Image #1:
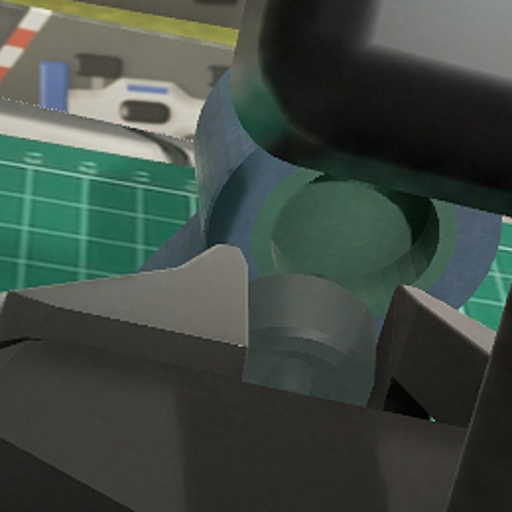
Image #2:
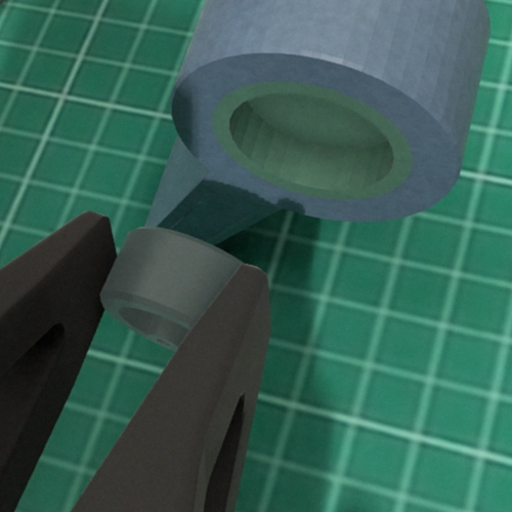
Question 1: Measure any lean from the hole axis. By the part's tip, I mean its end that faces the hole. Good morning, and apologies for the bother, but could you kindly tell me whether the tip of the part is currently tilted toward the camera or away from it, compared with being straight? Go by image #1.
Toward
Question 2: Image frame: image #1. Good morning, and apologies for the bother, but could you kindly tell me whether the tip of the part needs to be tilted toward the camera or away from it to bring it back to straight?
Away
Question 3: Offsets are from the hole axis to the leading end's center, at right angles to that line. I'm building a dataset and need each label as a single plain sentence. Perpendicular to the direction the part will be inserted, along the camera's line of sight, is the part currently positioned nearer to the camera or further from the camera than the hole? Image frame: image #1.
It is positioned nearer to the camera.
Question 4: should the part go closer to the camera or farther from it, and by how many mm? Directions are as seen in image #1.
farther from the camera, 3 mm
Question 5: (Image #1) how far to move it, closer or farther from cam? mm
farther, 3 mm
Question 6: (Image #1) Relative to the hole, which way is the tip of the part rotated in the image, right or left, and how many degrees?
Right, 11 degrees
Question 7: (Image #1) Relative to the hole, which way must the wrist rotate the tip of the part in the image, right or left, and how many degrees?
Left, 11 degrees
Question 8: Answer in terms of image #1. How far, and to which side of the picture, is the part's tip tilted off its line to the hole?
11° to the right
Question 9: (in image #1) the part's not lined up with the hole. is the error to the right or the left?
to the left
